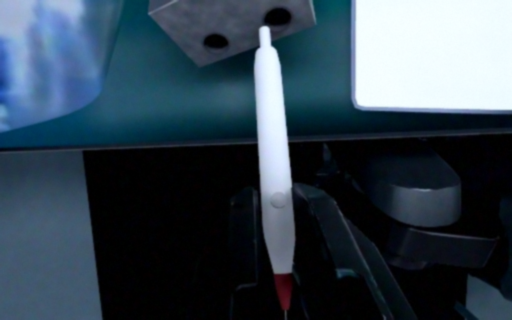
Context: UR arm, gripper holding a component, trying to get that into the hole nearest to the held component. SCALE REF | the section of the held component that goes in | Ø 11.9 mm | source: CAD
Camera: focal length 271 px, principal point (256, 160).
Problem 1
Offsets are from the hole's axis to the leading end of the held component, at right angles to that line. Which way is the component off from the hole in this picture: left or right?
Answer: left
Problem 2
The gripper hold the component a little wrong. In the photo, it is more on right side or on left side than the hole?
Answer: Left side
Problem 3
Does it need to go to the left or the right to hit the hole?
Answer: right
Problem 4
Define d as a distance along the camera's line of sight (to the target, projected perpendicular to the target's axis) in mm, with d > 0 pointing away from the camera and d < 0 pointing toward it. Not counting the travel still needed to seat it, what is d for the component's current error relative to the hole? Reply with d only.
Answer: -2.5
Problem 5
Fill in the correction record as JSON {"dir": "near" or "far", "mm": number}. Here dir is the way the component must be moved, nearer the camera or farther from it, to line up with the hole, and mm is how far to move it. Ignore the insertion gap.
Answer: {"dir": "far", "mm": 2.5}
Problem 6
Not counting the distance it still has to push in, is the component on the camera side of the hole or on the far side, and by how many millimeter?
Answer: On the camera side, 2.5 mm.
